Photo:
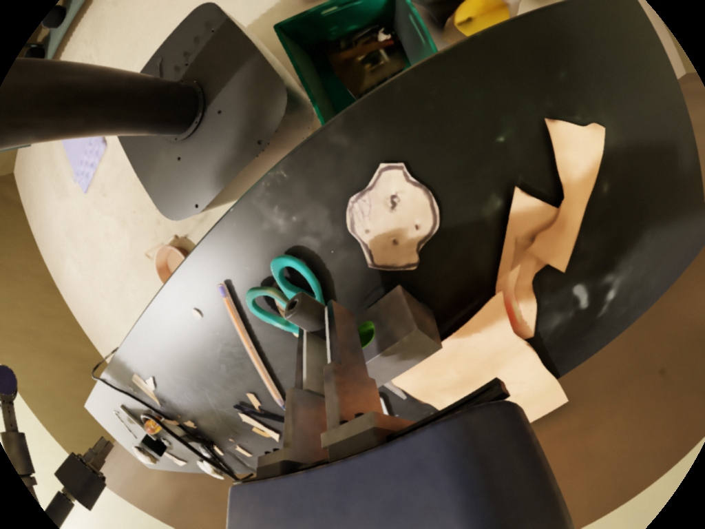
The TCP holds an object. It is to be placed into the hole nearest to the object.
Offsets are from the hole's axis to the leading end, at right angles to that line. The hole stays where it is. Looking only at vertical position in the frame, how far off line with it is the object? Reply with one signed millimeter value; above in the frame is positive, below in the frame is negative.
-5.3 mm

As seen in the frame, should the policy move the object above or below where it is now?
Above

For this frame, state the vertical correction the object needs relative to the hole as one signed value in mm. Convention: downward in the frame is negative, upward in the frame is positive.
+5.3 mm

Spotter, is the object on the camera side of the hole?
No
